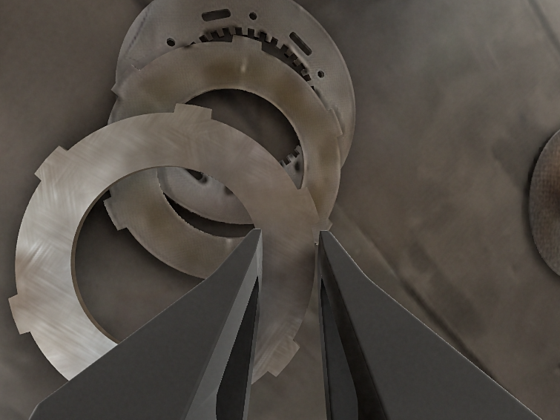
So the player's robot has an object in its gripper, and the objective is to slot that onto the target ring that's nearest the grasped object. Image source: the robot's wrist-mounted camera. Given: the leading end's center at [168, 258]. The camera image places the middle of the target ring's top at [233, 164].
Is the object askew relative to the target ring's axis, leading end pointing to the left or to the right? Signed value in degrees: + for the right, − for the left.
19
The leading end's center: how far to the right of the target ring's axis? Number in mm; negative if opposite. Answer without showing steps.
-26.6
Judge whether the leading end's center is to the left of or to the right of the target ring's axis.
Left
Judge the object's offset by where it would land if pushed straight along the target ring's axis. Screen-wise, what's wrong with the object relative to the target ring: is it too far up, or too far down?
It's too far down on the screen.
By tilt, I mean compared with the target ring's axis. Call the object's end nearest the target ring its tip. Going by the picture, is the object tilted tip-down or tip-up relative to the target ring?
tip-down
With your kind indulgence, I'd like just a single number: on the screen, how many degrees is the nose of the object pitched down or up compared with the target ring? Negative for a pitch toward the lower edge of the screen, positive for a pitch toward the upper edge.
-6°
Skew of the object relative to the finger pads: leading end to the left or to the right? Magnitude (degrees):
Hard to tell from this view: probably between 22° left and 11° right. A closer look or another angle would help.
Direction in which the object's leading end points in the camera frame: [-0.01, 0.06, 1.00]
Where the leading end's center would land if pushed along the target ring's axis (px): [165, 248]
